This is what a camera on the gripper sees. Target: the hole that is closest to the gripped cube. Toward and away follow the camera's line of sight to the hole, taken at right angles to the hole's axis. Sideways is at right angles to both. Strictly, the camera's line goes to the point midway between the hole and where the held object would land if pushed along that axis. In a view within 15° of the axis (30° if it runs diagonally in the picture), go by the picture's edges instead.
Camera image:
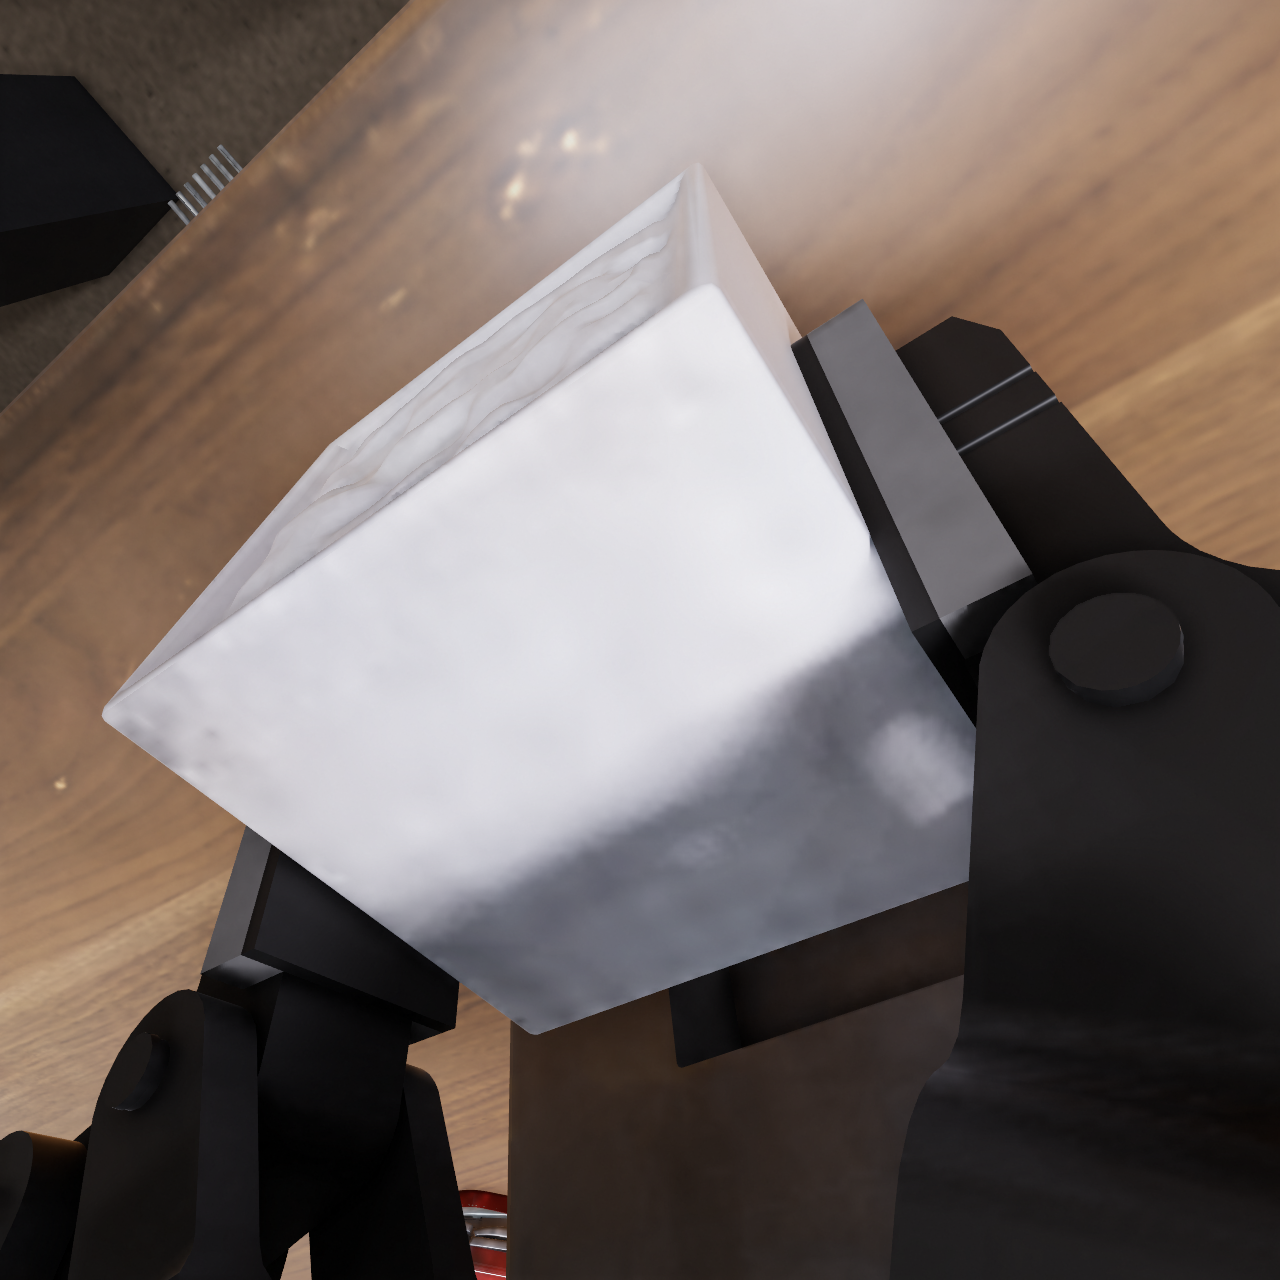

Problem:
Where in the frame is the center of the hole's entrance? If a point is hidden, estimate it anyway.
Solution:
(809, 830)
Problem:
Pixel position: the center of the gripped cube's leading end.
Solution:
(748, 762)
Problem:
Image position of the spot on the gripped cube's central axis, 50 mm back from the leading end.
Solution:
(451, 415)
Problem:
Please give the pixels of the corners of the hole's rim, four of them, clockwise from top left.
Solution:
(643, 763), (926, 620), (1073, 937), (677, 1069)
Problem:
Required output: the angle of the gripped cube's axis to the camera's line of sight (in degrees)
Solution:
51°
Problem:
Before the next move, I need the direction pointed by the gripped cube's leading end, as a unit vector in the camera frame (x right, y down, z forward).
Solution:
[0.58, 0.67, 0.47]
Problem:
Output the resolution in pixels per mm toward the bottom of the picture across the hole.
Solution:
6.8
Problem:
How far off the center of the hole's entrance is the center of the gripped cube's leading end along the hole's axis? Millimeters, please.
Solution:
32 mm
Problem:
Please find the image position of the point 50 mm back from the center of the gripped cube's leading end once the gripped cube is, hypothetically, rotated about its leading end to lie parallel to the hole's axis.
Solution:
(423, 483)
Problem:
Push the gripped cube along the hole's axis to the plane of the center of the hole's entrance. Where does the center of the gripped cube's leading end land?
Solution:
(865, 863)
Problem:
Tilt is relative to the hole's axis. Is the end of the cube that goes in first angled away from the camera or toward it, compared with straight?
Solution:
toward
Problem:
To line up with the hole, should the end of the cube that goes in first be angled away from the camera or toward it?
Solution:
away
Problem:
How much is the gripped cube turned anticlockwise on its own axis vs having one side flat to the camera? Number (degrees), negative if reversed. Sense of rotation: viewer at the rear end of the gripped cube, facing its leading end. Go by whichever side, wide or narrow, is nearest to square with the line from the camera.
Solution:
-24
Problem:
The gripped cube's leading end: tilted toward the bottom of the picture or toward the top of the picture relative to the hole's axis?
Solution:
down
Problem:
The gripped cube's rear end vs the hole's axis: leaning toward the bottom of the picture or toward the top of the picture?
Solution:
up
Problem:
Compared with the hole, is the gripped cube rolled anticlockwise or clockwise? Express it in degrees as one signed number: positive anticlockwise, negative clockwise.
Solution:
0
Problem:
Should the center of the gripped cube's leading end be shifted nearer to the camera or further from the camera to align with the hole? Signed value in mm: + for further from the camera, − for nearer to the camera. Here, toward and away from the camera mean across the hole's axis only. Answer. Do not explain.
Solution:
10
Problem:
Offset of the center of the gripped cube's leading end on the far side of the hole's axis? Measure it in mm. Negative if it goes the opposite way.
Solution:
-10
